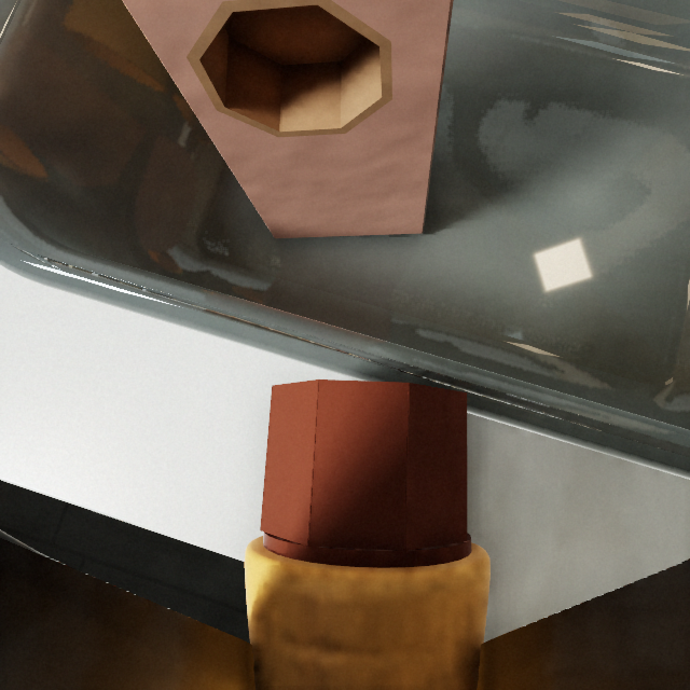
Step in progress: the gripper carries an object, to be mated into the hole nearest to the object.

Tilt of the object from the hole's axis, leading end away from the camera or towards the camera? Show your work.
Leading end at (369, 391)
30 mm back along its center line: (366, 590)
If it were straight, that would be at (369, 587)
The difference has a component of 2.4 px towards the camera
At about 2.19 px/mm, that's 2.4 / 2.19 = 1.1 mm
Its tail end leans asin(1.1 / 30) = 2° that way, so its leading end points away from the camera
Answer: Away
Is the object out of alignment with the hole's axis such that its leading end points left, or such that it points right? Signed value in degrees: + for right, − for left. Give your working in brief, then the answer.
Leading end at (369, 391)
30 mm back along its center line: (366, 590)
If it were straight, that would be at (369, 587)
The difference has a component of 3.7 px left
At about 6.59 px/mm, that's 3.7 / 6.59 = 0.6 mm
Its tail end leans asin(0.6 / 30) = 1° that way, so its leading end points right
Answer: 1
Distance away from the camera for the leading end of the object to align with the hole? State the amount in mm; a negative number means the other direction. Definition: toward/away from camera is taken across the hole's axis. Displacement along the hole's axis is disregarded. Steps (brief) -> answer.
Leading end at (369, 391), hole at (295, 79)
Gap along the axis ≈ 57.4 mm
Pushed straight in, it lands at (368, 77)
Its miss has a component of 4.4 px towards the camera
Scale that way ≈ 3.85 px/mm
Offset = 4.4 / 3.85 = 1.1 mm
Answer: 1.1
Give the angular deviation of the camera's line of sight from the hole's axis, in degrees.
52
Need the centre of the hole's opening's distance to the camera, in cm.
10.3 cm
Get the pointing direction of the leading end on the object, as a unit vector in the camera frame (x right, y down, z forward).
[0.02, -0.98, 0.21]
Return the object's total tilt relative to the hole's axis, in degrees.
2
